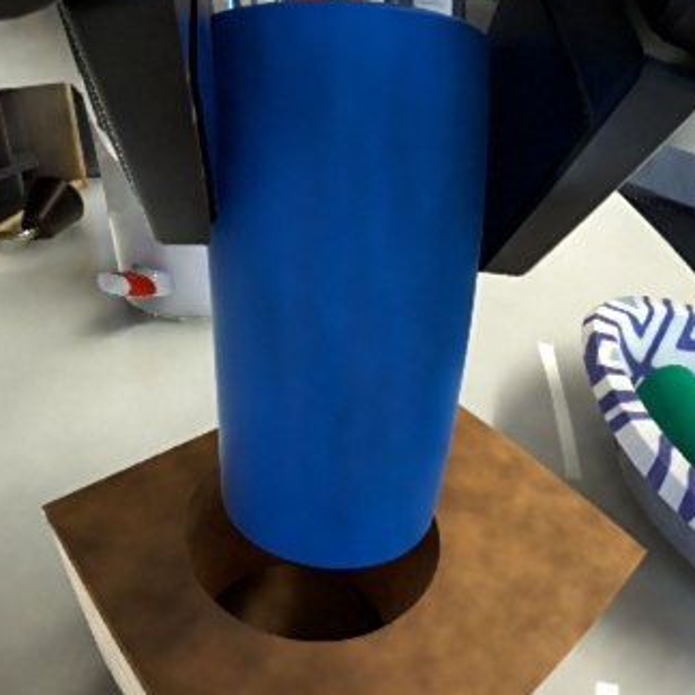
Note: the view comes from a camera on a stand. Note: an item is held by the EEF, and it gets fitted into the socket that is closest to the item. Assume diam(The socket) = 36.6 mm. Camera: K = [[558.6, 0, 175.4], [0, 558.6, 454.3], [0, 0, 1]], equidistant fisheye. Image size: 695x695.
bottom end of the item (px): (327, 494)
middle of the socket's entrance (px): (313, 525)
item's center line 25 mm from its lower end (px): (342, 327)
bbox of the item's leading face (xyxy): [221, 436, 431, 571]
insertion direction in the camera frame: [0.09, 0.73, 0.68]
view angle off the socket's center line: 40°
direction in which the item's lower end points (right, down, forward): [0.07, 0.83, 0.56]
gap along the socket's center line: 2.3 mm
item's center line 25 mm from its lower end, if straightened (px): (347, 341)
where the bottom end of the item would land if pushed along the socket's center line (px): (326, 505)

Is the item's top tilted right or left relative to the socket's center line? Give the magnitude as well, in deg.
1° left

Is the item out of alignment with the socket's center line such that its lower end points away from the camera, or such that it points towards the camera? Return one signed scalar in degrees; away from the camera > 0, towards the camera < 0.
-9

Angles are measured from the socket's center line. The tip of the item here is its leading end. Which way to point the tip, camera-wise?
Away from the camera.

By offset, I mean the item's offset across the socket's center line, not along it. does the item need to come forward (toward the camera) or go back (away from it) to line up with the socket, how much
forward, 4.1 mm

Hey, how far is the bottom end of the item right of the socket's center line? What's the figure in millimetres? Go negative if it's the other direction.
1.4
